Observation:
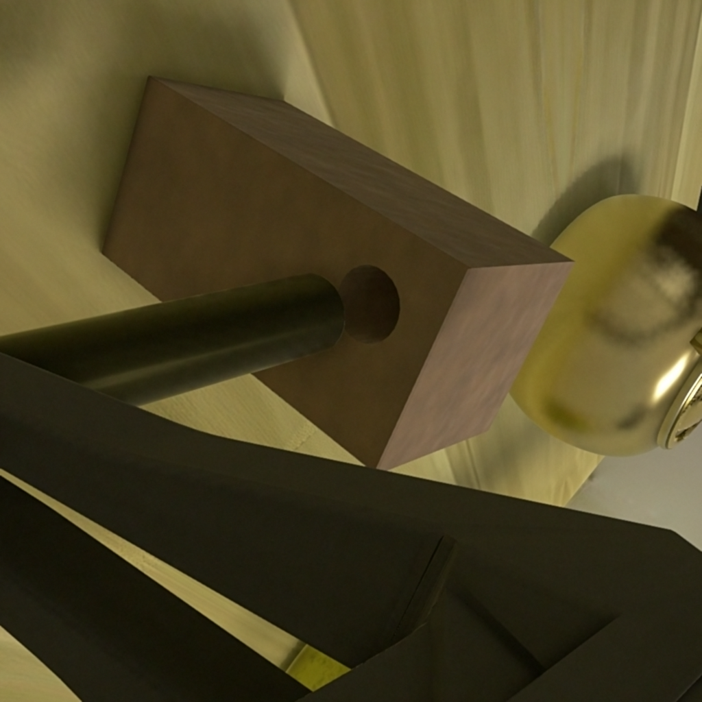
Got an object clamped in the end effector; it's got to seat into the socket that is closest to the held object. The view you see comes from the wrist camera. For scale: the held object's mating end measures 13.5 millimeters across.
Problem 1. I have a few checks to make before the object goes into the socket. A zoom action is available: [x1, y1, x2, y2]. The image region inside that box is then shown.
[50, 90, 430, 470]
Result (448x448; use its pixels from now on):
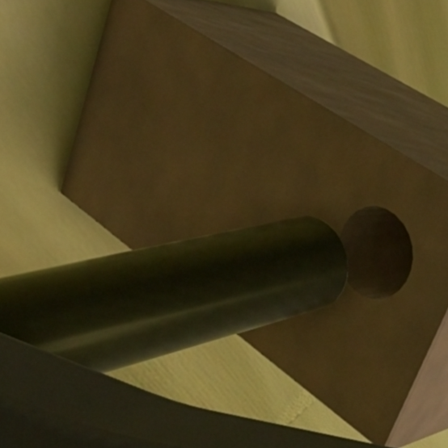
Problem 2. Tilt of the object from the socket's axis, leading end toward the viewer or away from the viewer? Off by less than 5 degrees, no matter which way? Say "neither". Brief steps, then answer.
Leading end at [312, 261]
30 mm back along its center line: [158, 304]
If it were straight, that would be at [151, 280]
The difference has a component of 2.5 px toward the viewer
At about 5.6 px/mm, that's 2.5 / 5.6 = 0.4 mm
Its tail end leans asin(0.4 / 30) = 1° that way, so its leading end points away from the viewer
Answer: neither
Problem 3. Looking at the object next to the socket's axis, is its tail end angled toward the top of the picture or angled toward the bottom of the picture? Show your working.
Leading end at [312, 261]
30 mm back along its center line: [158, 304]
If it were straight, that would be at [151, 280]
The difference has a component of 25.1 px toward the bottom of the picture
At about 8.38 px/mm, that's 25.1 / 8.38 = 3.0 mm
Its tail end leans asin(3.0 / 30) = 6° that way, so its leading end points toward the top of the picture
Answer: Down
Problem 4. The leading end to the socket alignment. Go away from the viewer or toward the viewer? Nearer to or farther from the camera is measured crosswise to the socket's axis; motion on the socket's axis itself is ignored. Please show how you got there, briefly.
Leading end at [312, 261], socket at [374, 252]
Gap along the axis ≈ 12.9 mm
Pushed straight in, it lands at [366, 255]
Its miss has a component of 8.3 px away from the viewer
Scale that way ≈ 5.24 px/mm
Offset = 8.3 / 5.24 = 1.6 mm
Answer: Toward
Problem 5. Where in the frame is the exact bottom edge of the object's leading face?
[320, 307]
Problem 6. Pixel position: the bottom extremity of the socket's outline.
[379, 299]
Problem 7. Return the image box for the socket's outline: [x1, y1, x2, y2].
[337, 206, 413, 299]
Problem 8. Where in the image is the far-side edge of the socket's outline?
[337, 257]
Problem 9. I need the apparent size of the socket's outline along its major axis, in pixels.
94
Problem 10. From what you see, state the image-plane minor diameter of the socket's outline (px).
75
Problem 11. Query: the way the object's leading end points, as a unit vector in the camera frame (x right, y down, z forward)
[0.58, -0.21, 0.79]
